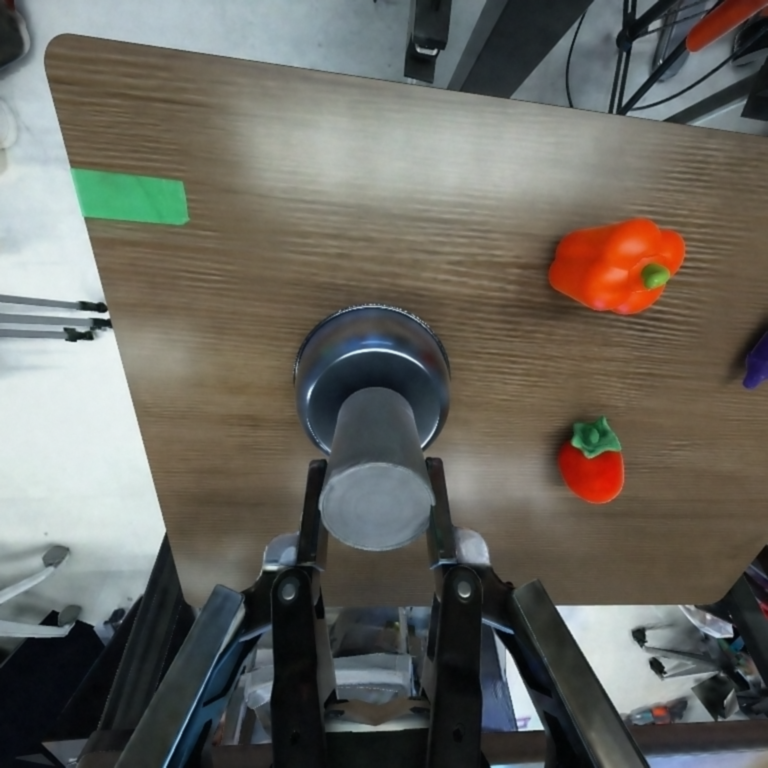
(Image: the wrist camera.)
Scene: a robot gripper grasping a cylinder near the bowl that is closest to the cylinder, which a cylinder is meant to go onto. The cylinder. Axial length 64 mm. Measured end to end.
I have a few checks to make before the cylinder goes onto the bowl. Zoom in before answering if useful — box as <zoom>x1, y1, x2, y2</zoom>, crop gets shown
<zoom>190, 270, 450, 530</zoom>
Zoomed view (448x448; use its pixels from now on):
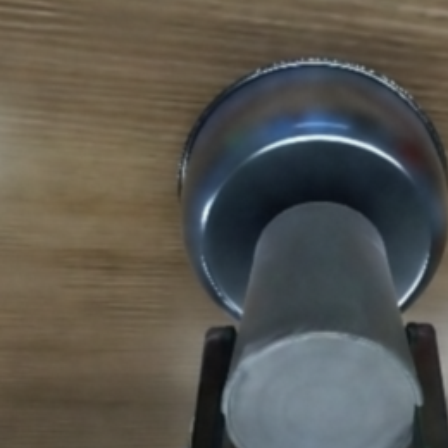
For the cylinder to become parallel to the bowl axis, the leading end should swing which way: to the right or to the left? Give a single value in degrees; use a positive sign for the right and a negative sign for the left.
-1.4
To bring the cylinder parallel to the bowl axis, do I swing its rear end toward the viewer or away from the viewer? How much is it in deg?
0.5° toward
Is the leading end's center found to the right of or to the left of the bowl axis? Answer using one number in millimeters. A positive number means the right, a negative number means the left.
0.5
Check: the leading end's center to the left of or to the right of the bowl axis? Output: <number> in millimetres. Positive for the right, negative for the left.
0.5
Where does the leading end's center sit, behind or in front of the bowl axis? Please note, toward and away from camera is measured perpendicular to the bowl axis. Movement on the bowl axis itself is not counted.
In front
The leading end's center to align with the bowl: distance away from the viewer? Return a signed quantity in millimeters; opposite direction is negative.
3.5
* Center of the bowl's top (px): (318, 248)
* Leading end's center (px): (320, 260)
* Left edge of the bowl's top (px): (199, 255)
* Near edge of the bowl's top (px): (311, 133)
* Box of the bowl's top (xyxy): [197, 133, 434, 344]
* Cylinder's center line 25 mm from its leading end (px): (321, 306)
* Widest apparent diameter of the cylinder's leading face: 131 px
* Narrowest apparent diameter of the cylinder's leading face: 114 px
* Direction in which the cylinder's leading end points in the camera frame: [-0.03, -0.39, 0.92]
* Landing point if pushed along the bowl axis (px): (319, 239)
